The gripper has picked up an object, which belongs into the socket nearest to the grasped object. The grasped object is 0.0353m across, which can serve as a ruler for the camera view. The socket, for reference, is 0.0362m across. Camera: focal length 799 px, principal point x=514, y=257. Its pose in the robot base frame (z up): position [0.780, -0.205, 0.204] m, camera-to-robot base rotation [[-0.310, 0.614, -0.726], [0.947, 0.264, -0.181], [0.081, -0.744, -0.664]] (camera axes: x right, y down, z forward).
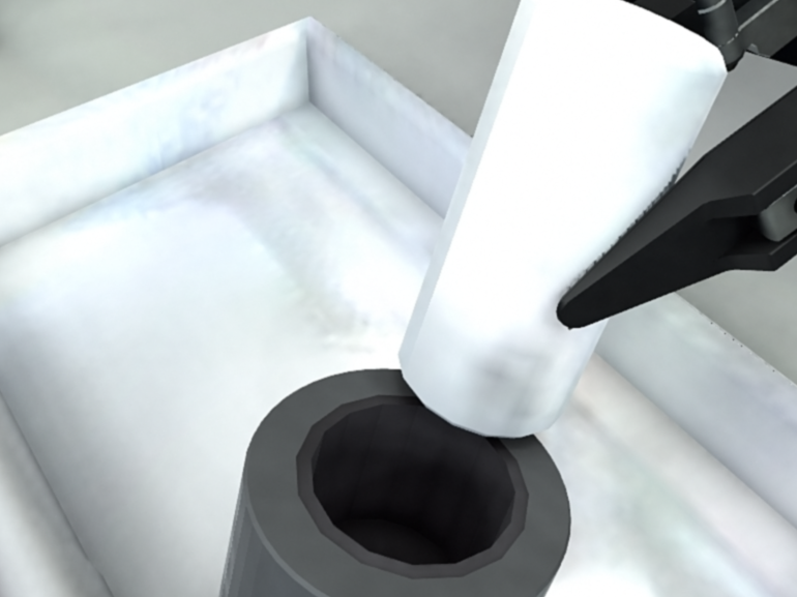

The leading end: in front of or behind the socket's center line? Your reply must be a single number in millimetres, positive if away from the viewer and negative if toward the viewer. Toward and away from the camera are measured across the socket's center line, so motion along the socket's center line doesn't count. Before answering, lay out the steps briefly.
Leading end at x=479, y=383, socket at x=416, y=476
Gap along the axis ≈ 2.4 mm
Pushed straight in, it lands at x=476, y=391
Its miss has a component of 99.3 px away from the viewer
Scale that way ≈ 3.56 px/mm
Offset = 99.3 / 3.56 = 27.9 mm
Answer: +27.9
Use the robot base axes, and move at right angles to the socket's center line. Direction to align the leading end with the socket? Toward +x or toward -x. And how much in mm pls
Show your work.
Move to the right ≈ -5.4 mm, along [-0.09, 0.98, -0.18]
Move away from the viewer ≈ -27.9 mm, along [-0.96, -0.13, -0.23]
x: -5.4 × -0.09 + -27.9 × -0.96 = 27.3 mm
Answer: +x, 27.3 mm
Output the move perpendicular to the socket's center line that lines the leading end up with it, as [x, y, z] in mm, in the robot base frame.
[27.4, -1.7, 7.4]
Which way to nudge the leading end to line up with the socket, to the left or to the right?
Left
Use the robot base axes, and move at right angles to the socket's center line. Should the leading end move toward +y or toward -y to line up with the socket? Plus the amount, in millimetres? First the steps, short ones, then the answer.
Move to the right ≈ -5.4 mm, along [-0.09, 0.98, -0.18]
Move away from the viewer ≈ -27.9 mm, along [-0.96, -0.13, -0.23]
y: -5.4 × 0.98 + -27.9 × -0.13 = -1.7 mm
Answer: -y, 1.7 mm
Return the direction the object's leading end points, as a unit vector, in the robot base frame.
[0.29, -0.18, -0.94]
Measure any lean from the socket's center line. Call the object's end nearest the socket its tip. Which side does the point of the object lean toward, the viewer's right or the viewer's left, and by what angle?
The viewer's left, 2°
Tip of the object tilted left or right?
Left
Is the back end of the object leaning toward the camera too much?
No
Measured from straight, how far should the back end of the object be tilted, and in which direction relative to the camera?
3°, toward the camera
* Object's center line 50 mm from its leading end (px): x=568, y=169
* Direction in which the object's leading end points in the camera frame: [-0.33, 0.83, 0.44]
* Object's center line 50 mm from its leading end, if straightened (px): x=558, y=170
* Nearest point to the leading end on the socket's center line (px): x=419, y=466
